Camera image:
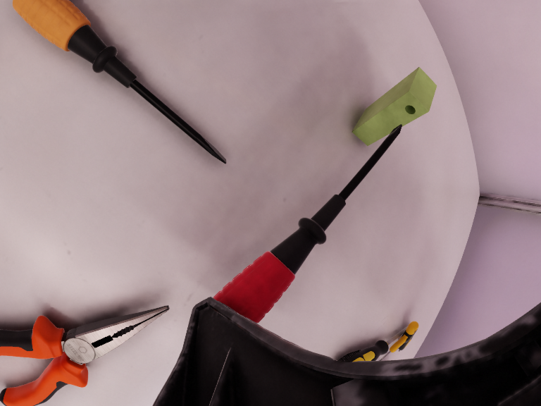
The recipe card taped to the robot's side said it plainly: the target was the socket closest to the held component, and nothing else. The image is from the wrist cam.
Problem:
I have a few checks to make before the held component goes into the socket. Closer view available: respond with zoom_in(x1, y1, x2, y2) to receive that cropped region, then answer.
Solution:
zoom_in(340, 80, 440, 180)
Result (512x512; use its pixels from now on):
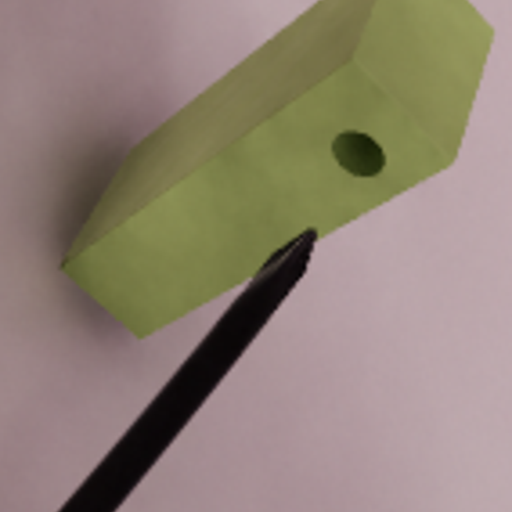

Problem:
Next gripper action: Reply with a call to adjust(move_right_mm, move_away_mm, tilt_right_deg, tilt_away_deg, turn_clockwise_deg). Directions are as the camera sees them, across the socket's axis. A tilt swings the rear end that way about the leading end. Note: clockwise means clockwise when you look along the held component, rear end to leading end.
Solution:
adjust(1.4, -4.0, 9, 0, 0)

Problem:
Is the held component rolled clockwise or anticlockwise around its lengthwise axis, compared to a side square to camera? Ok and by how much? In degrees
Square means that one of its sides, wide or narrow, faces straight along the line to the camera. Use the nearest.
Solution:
Hard to tell from this view: somewhere between 35° clockwise and 3° clockwise. I'd look again from closer, or from another side.

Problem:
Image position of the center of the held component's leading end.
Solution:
[312, 232]

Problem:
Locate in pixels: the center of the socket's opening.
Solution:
[358, 154]

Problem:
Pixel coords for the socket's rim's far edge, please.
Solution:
[350, 173]

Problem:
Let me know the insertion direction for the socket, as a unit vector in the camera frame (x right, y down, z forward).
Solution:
[0.57, -0.79, 0.23]

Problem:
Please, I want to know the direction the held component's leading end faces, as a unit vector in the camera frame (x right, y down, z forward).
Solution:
[0.69, -0.70, 0.18]

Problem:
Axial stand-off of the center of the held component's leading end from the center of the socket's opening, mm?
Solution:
12.6 mm

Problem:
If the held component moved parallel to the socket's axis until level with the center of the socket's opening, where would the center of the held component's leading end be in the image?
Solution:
[340, 170]
